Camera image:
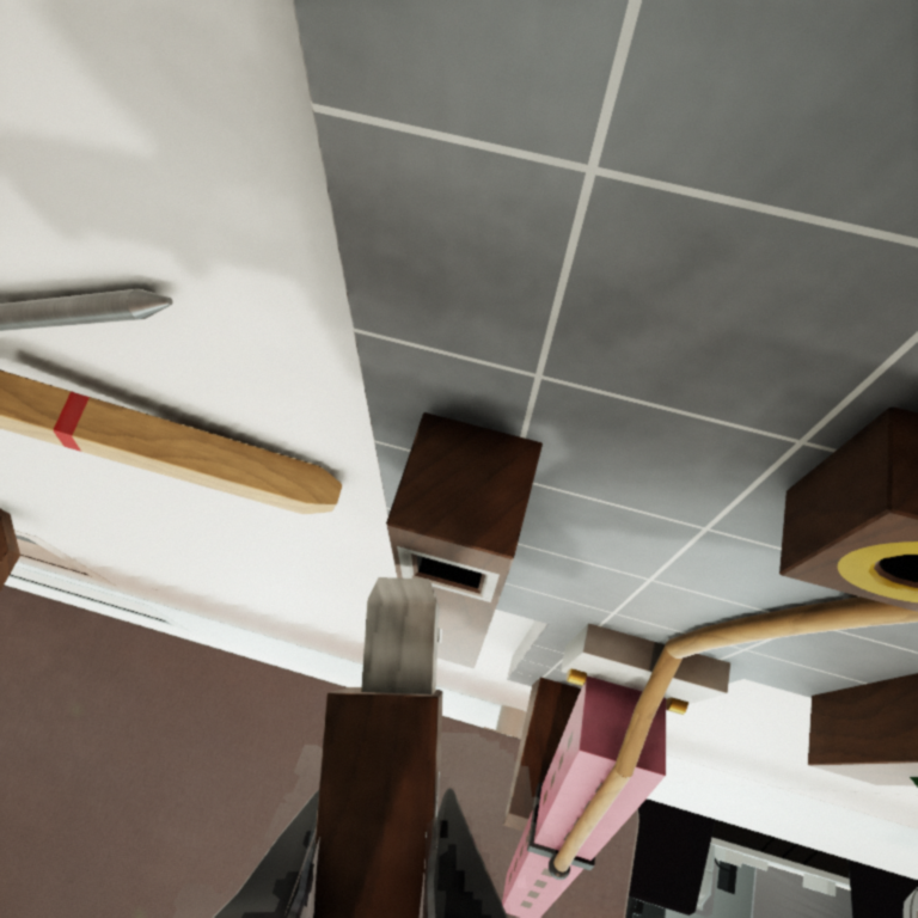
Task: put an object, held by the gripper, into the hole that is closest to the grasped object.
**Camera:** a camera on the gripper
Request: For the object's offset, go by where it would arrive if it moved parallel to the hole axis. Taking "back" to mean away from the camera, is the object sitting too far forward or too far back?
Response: too far forward

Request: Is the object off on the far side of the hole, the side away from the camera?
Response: No

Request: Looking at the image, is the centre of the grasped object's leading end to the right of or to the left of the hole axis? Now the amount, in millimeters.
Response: left, 6 mm

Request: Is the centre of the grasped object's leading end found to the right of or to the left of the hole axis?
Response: left

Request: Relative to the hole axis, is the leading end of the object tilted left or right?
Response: left

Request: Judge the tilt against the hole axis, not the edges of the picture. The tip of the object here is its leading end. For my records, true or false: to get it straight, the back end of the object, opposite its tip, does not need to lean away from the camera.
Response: True

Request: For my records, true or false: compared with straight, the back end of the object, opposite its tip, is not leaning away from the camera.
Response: False
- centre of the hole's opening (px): (447, 576)
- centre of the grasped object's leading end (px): (406, 581)
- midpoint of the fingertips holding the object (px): (384, 819)
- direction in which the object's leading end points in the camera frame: [0.03, -0.96, 0.28]
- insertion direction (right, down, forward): [0.27, -0.87, 0.41]
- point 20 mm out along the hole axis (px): (409, 704)
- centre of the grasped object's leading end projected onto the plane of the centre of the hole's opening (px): (412, 561)
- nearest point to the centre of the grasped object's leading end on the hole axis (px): (441, 595)
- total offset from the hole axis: 6 mm
